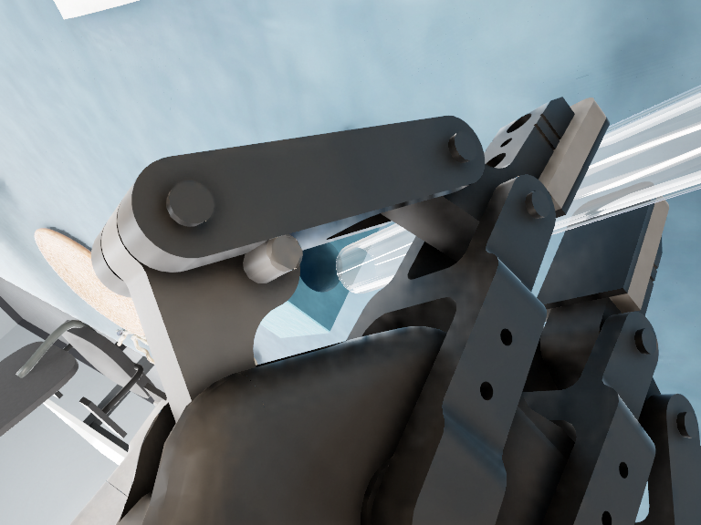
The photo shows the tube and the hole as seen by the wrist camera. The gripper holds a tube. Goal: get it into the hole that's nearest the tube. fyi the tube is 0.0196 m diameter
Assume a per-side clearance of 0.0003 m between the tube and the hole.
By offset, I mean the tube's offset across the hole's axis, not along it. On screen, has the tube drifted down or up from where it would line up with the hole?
Down
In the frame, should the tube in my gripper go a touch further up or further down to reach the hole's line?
up
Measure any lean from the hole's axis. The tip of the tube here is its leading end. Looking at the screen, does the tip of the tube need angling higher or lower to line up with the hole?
Higher
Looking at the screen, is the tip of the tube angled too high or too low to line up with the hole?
Too low
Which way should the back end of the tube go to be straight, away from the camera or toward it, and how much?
Away from the camera, 2 degrees.
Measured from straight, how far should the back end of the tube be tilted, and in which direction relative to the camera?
2°, away from the camera
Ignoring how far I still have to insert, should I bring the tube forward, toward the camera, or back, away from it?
I should bring it forward.
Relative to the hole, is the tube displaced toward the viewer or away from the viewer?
Away from the viewer
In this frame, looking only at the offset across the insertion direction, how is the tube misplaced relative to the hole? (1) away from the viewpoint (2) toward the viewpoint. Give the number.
1
